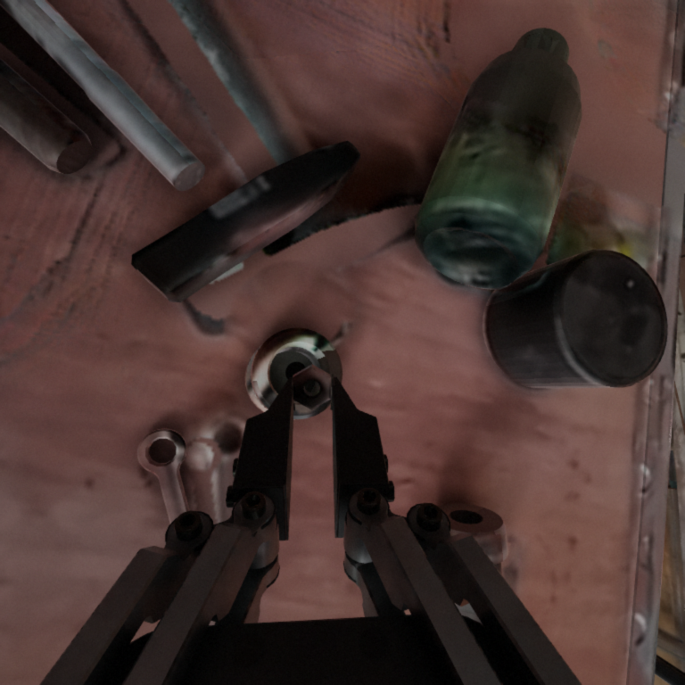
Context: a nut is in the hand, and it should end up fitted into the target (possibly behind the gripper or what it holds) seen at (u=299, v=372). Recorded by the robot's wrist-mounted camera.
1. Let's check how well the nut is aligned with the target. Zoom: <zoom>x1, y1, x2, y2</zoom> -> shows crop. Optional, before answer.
<zoom>230, 320, 380, 470</zoom>
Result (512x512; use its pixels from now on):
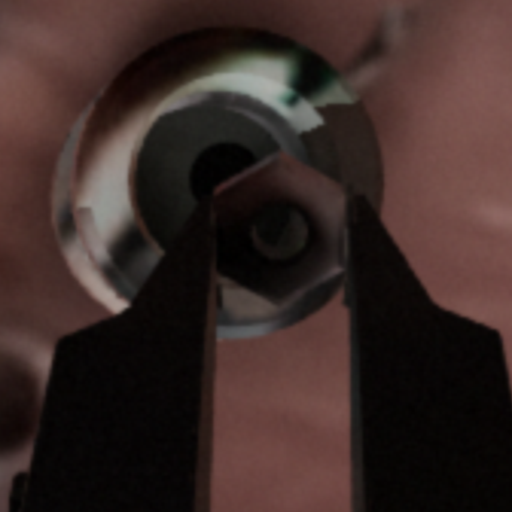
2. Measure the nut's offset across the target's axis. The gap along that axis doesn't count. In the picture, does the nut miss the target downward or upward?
It misses downward in the picture.
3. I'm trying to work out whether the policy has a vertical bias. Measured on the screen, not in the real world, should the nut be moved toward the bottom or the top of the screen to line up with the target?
Top
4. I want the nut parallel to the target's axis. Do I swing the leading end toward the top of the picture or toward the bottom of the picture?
Down
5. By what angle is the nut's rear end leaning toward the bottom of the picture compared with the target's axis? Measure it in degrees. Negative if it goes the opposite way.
9
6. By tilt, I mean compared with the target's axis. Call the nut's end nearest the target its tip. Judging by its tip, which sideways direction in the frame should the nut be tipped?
Left
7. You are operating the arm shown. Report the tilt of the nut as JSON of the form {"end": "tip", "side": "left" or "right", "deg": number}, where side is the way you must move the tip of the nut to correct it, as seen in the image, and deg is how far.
{"end": "tip", "side": "left", "deg": 12}
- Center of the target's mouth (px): (237, 179)
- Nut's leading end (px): (279, 220)
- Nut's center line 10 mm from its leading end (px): (279, 233)
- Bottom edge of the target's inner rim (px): (235, 286)
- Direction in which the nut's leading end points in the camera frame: [-0.07, -0.03, 1.00]
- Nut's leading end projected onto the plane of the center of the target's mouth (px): (260, 221)
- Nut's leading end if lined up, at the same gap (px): (255, 175)
